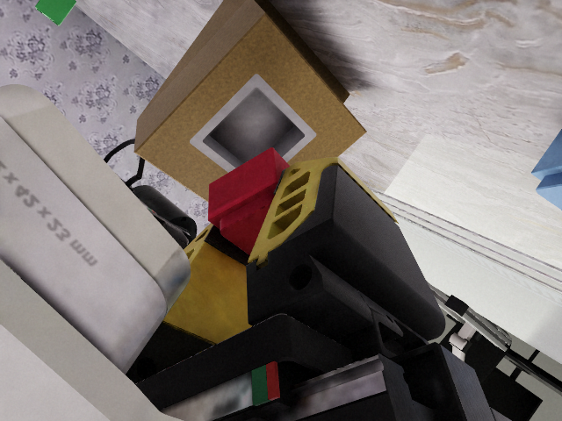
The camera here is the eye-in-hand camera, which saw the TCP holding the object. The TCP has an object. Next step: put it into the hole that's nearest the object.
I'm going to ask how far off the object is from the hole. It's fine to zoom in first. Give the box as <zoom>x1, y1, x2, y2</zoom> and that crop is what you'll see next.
<zoom>110, 80, 340, 310</zoom>
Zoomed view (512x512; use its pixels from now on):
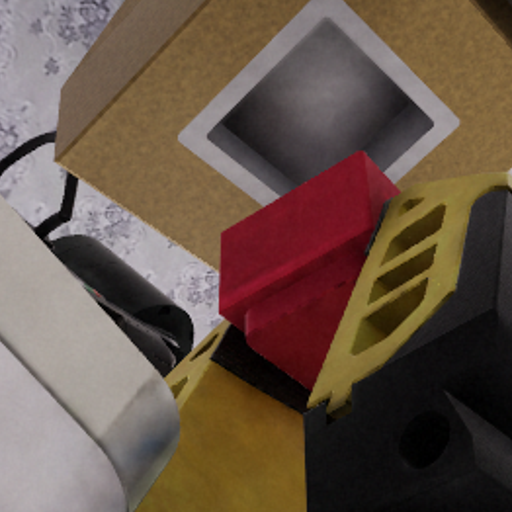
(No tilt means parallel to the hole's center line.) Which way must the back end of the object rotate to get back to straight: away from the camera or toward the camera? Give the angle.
Toward the camera, 9°
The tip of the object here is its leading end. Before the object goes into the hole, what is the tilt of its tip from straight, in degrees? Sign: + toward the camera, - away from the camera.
+9°
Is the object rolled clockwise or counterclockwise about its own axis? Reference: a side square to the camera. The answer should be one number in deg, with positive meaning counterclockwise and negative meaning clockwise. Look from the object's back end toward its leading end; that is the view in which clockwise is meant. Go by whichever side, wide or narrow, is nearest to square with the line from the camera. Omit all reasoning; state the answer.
+32
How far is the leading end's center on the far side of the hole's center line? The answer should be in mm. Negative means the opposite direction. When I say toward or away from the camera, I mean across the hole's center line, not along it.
+4.0
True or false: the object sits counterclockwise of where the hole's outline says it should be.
False.
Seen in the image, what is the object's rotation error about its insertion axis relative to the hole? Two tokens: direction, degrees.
clockwise 6
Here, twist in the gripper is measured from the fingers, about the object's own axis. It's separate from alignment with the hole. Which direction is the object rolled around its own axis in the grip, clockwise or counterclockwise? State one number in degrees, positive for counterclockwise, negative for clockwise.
-6
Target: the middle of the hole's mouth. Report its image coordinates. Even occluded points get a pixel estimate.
(323, 130)
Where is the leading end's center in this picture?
(340, 241)
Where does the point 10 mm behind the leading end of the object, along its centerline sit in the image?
(343, 281)
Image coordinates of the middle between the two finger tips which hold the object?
(344, 253)
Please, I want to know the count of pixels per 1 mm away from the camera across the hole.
4.2
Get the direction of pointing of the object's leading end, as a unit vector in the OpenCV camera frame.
[-0.10, -0.75, 0.66]
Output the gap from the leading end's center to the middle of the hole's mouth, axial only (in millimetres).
34.7
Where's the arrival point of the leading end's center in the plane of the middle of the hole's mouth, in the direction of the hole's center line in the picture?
(308, 153)
